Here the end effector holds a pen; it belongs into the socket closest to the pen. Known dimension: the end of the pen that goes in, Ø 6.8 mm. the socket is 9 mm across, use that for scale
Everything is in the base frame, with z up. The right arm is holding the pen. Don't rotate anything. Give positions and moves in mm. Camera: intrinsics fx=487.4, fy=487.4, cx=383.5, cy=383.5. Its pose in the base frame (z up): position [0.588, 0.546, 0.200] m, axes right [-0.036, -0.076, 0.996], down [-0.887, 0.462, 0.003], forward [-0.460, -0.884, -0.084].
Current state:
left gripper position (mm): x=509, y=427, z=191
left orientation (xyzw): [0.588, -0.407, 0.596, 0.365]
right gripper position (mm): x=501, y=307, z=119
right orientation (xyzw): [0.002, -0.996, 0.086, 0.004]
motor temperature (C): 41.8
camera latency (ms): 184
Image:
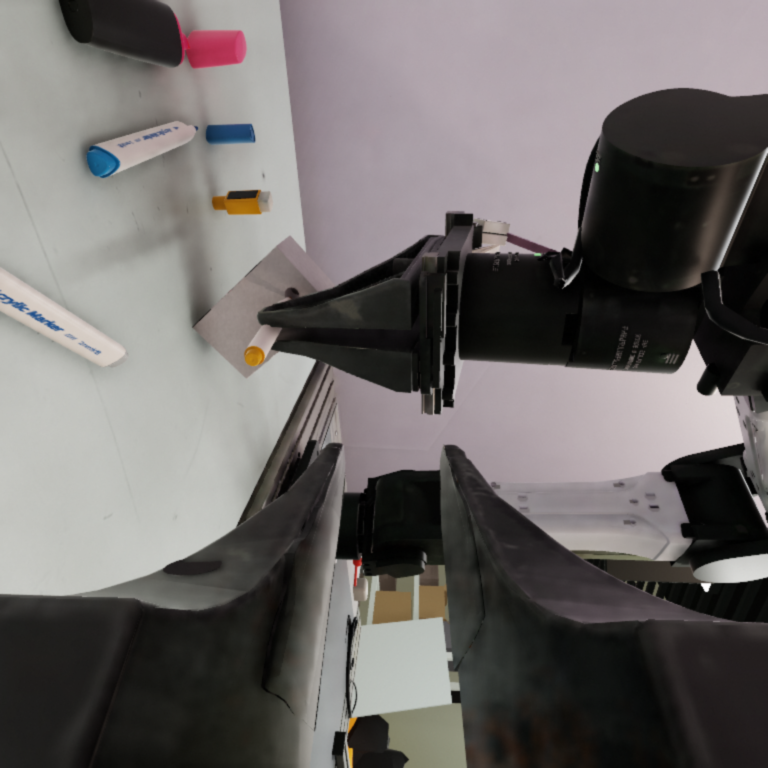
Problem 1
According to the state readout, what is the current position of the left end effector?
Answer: x=509, y=427, z=191

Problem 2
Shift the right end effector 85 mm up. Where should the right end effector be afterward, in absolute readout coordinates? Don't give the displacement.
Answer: x=501, y=307, z=204

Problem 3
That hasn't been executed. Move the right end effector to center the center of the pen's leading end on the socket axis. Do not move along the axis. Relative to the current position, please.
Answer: x=2, y=0, z=1
